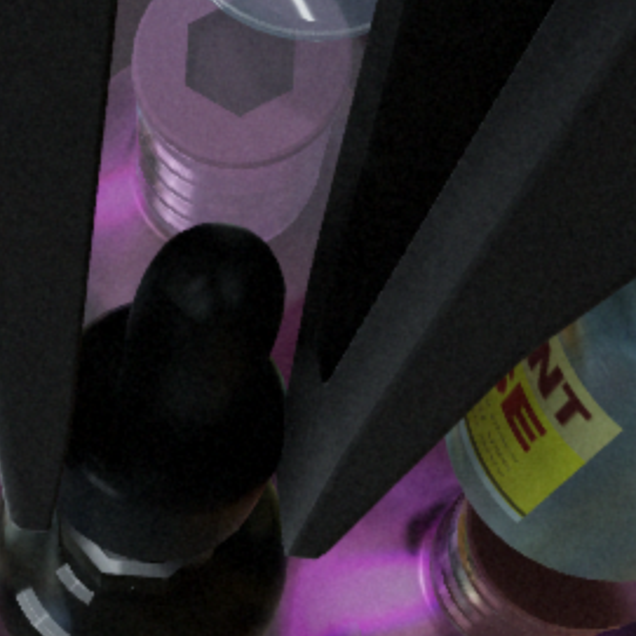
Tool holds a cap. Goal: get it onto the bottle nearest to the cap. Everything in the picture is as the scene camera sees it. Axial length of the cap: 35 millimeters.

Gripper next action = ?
Tilt the cap's top 8 deg left and 10 deg down in the image, pivoting on its leading end. Move the cap 2.2 mm down in the image. Then push it straight on.
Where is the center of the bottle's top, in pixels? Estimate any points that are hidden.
(142, 497)
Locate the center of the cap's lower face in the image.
(150, 459)
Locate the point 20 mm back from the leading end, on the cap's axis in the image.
(189, 359)
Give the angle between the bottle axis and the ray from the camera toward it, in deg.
14
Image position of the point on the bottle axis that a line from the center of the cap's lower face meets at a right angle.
(143, 481)
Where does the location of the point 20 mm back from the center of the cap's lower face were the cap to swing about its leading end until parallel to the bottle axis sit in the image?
(157, 395)
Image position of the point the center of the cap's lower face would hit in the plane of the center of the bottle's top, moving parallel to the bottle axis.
(149, 476)
